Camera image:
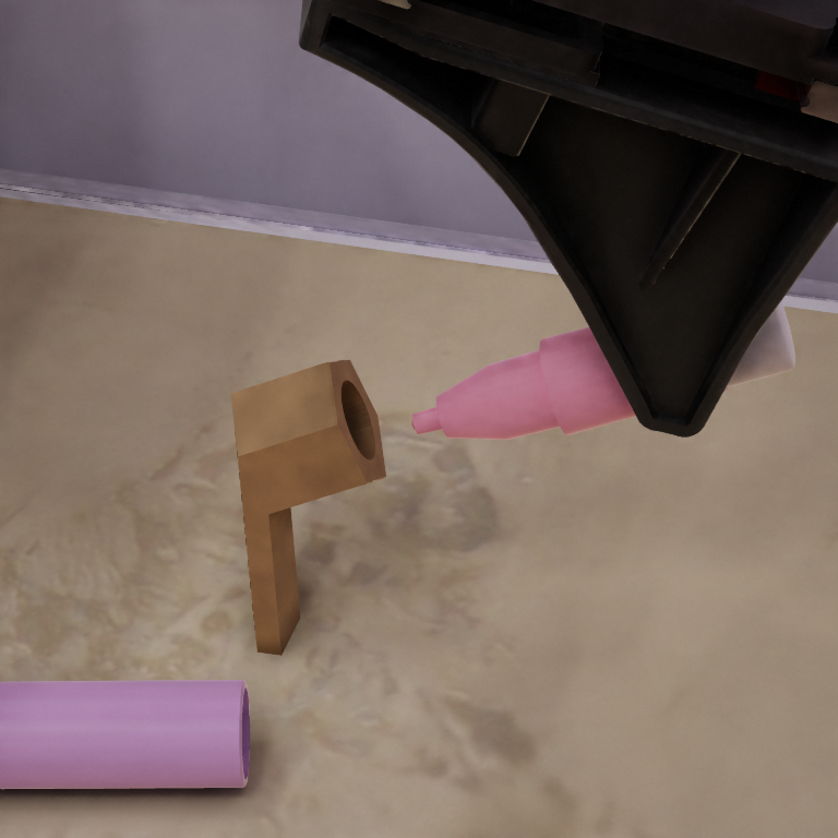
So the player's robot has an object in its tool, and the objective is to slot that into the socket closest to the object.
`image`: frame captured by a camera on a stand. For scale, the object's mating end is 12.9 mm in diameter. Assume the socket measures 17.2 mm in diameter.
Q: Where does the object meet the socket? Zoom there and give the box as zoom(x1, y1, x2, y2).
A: zoom(270, 320, 620, 670)
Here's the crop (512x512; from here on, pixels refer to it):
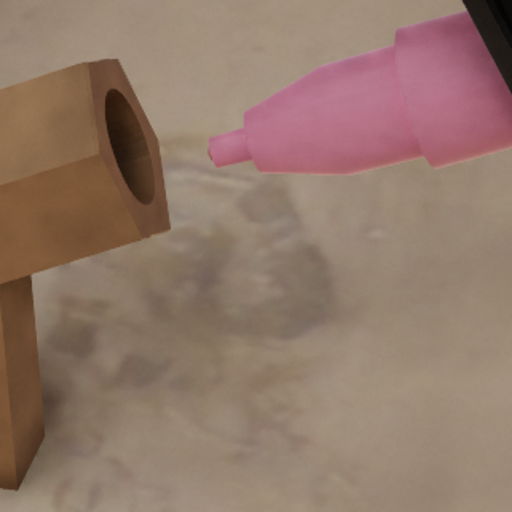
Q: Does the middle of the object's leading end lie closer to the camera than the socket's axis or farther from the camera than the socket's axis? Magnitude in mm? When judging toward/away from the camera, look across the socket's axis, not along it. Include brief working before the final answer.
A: Leading end at (207, 154), socket at (129, 146)
Gap along the axis ≈ 10.8 mm
Pushed straight in, it lands at (136, 177)
Its miss has a component of 2.7 px closer to the camera
Scale that way ≈ 2.03 px/mm
Offset = 2.7 / 2.03 = 1.3 mm
Answer: Closer, 1.3 mm
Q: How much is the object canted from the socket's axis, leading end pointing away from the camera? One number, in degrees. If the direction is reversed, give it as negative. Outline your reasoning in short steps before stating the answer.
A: Leading end at (207, 154)
30 mm back along its center line: (411, 100)
If it were straight, that would be at (407, 91)
The difference has a component of 0.9 px farther from the camera
At about 1.55 px/mm, that's 0.9 / 1.55 = 0.6 mm
Its tail end leans asin(0.6 / 30) = 1° that way, so its leading end points closer to the camera
Answer: -1
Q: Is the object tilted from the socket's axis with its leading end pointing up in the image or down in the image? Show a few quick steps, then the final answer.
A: Leading end at (207, 154)
30 mm back along its center line: (411, 100)
If it were straight, that would be at (407, 91)
The difference has a component of 9.6 px down in the image
At about 7.26 px/mm, that's 9.6 / 7.26 = 1.3 mm
Its tail end leans asin(1.3 / 30) = 2° that way, so its leading end points up in the image
Answer: Up
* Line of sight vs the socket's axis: 73°
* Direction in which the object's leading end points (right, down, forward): [-0.94, 0.25, 0.24]
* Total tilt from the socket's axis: 3°
